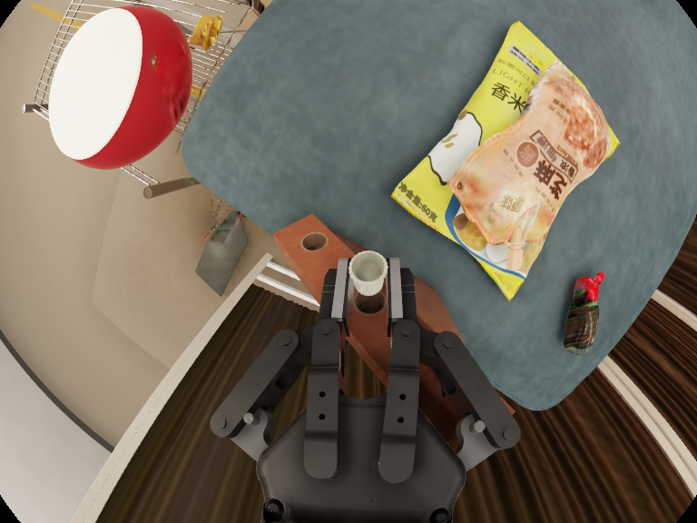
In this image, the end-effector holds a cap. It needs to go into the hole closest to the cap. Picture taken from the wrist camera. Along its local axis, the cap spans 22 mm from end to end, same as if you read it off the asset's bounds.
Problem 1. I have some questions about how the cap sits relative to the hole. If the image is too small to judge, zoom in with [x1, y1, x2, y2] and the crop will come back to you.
[320, 230, 420, 330]
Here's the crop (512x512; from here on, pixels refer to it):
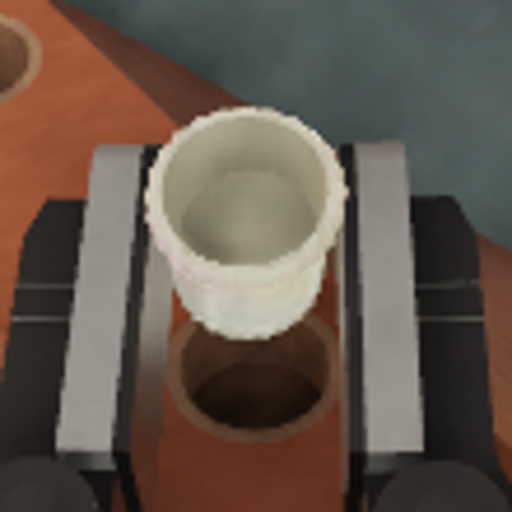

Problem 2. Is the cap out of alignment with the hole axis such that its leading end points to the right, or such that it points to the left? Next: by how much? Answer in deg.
Right, 1°

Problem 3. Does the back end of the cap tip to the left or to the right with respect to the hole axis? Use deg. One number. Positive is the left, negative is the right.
1

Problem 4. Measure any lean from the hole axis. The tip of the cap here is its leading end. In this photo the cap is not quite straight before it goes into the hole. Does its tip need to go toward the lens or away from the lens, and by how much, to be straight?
Toward the lens, 13°

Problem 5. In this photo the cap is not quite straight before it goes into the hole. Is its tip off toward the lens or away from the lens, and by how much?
Away from the lens, 13°

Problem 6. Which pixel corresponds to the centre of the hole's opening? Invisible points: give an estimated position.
(254, 367)

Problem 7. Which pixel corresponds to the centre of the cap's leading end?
(247, 277)

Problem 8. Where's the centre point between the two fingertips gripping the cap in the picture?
(250, 246)

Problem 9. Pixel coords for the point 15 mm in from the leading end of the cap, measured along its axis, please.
(241, 217)

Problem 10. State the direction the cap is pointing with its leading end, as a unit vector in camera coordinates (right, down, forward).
[0.10, 0.48, 0.87]

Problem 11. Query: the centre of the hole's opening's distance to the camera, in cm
17.9 cm

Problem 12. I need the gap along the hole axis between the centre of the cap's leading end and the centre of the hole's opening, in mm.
18 mm

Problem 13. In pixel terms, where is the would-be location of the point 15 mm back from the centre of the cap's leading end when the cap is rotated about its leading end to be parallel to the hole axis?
(241, 189)

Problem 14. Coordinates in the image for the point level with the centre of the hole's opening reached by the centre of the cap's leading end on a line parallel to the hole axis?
(253, 365)

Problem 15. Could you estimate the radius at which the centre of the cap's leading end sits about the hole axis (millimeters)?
0 mm
